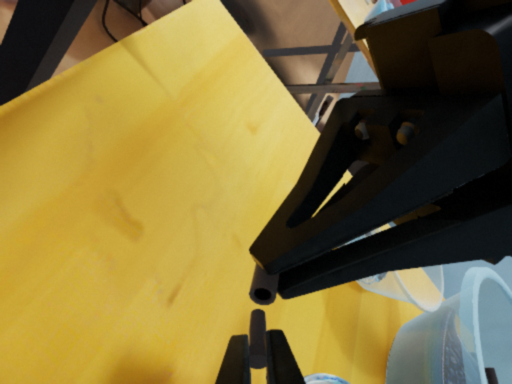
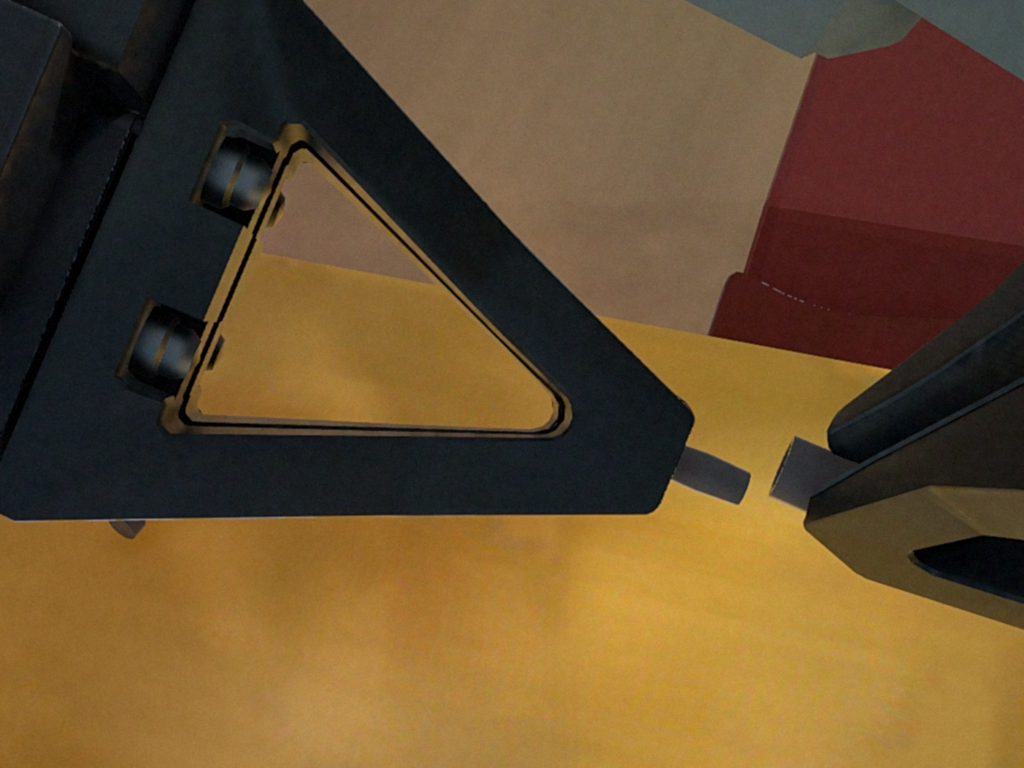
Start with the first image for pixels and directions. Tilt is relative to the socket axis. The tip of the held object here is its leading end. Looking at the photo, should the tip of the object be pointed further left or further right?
It should be pointed further right.

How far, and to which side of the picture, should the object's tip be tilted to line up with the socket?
9° to the right

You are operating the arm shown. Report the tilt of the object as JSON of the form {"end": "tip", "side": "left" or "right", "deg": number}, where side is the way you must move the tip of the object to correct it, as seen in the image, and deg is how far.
{"end": "tip", "side": "right", "deg": 9}

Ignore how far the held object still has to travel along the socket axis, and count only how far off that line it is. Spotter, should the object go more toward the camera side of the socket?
Yes
